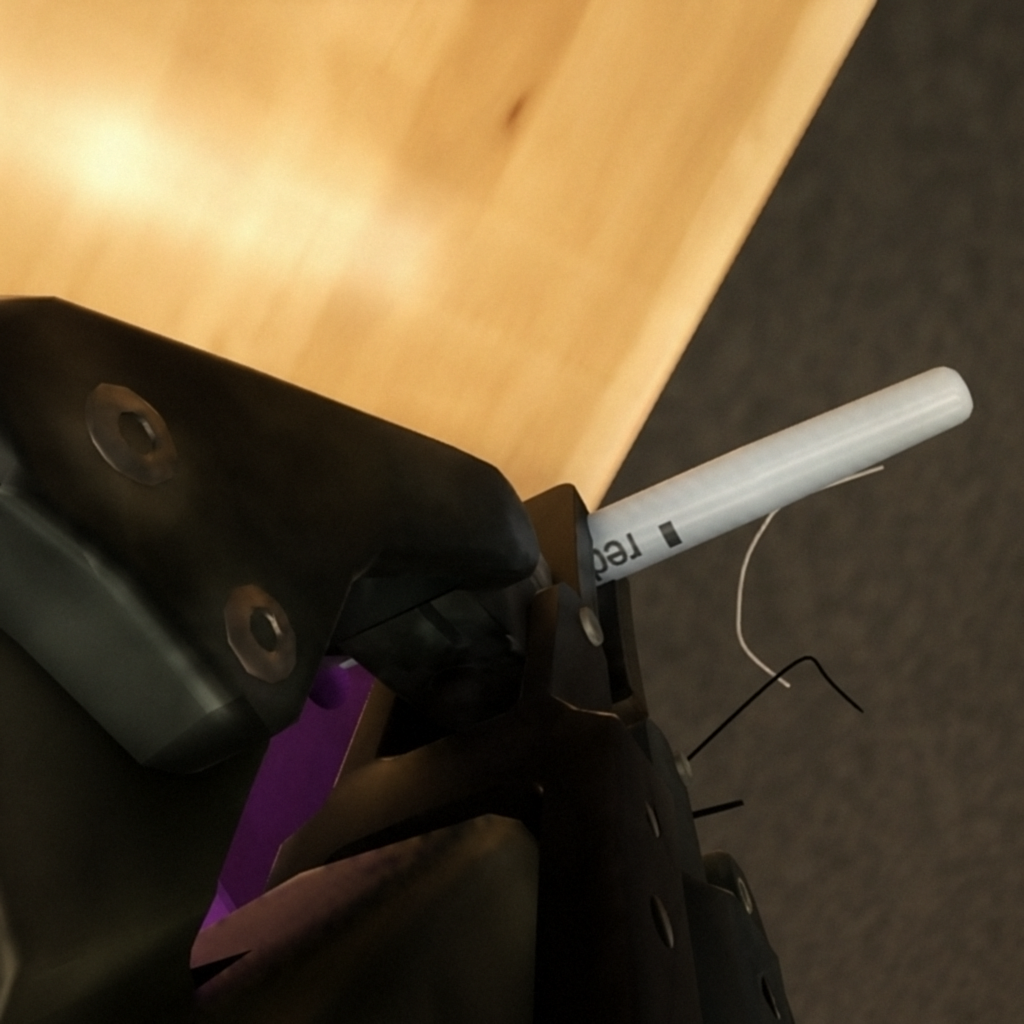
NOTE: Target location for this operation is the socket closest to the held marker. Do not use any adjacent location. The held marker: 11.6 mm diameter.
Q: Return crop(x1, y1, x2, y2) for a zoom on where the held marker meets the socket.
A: crop(270, 590, 410, 730)
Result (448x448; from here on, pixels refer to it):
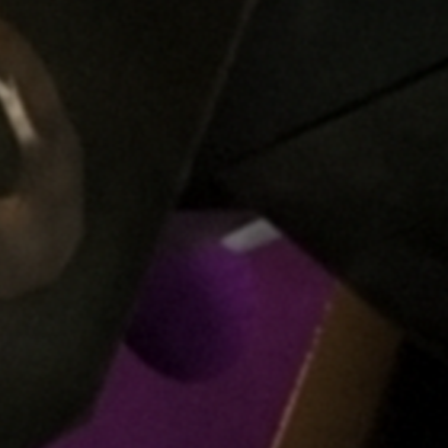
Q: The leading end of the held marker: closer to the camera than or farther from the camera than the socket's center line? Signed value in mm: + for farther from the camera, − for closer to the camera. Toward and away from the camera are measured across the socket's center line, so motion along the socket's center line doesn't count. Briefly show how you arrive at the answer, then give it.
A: Leading end at (221, 235), socket at (170, 262)
Gap along the axis ≈ 1.8 mm
Pushed straight in, it lands at (197, 247)
Its miss has a component of 31.0 px farther from the camera
Scale that way ≈ 11.08 px/mm
Offset = 31.0 / 11.08 = 2.8 mm
=> 2.8
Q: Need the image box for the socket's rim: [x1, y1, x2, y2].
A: [80, 145, 254, 383]
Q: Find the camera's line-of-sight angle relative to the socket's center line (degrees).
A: 53 deg
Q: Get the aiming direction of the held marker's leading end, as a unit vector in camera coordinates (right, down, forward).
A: [-0.86, 0.41, 0.31]
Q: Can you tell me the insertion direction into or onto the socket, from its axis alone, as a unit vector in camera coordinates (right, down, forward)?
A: [-0.84, 0.42, 0.35]
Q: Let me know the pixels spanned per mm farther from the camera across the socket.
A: 11.3
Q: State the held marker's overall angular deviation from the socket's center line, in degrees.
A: 3 deg
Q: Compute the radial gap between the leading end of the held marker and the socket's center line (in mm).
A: 2.8 mm
